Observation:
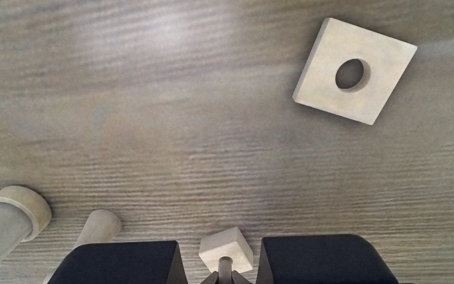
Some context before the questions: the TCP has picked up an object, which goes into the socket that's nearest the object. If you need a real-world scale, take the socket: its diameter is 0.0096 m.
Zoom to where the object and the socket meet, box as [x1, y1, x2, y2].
[180, 184, 280, 284]
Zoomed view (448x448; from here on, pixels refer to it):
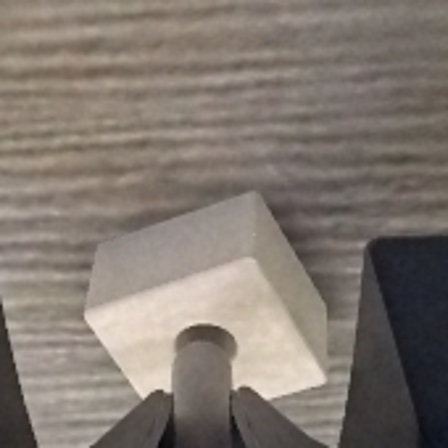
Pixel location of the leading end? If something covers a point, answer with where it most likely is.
(201, 370)
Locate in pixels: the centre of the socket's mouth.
(206, 349)
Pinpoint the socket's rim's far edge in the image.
(204, 371)
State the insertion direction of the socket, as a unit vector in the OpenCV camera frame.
[0.06, -0.42, 0.90]
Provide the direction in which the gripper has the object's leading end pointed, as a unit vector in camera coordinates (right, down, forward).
[-0.01, 0.04, 1.00]
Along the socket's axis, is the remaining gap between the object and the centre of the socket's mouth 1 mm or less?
no
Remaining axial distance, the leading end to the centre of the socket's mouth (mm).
11.7 mm
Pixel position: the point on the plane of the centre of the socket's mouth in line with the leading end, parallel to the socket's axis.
(207, 305)
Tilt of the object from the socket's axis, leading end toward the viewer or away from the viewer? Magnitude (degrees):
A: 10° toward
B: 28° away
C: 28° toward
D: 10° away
B
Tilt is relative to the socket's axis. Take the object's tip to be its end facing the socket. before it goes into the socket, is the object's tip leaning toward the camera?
no
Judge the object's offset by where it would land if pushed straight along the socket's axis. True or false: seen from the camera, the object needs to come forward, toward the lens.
False
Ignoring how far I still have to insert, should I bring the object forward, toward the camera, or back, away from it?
I should bring it back.
